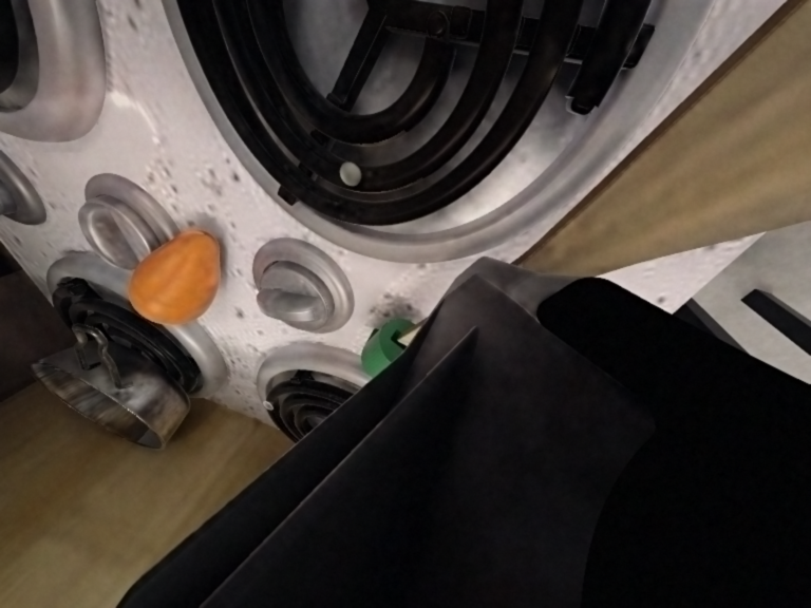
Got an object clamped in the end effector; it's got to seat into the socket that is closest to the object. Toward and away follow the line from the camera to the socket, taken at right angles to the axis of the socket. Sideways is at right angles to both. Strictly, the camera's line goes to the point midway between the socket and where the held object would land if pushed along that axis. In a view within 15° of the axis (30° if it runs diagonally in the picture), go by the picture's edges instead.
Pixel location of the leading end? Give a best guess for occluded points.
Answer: (406, 342)
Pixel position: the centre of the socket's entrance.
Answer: (403, 342)
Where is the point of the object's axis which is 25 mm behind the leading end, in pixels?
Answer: (434, 326)
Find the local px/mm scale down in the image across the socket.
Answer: 2.4
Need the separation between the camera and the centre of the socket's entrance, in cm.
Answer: 11.2 cm
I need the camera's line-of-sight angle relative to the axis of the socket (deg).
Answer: 32
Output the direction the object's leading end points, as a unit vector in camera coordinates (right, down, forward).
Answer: [-0.37, 0.32, 0.87]
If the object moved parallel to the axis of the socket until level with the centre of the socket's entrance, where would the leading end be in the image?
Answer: (404, 343)
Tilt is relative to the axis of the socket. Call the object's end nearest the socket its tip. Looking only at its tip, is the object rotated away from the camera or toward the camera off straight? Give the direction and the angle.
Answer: Away from the camera, 8°
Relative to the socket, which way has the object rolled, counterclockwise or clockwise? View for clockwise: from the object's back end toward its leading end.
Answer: Counterclockwise
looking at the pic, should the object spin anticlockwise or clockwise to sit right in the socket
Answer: clockwise
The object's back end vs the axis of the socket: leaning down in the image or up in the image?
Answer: Down
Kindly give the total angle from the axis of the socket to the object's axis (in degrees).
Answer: 8
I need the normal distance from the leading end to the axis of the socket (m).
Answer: 0.000
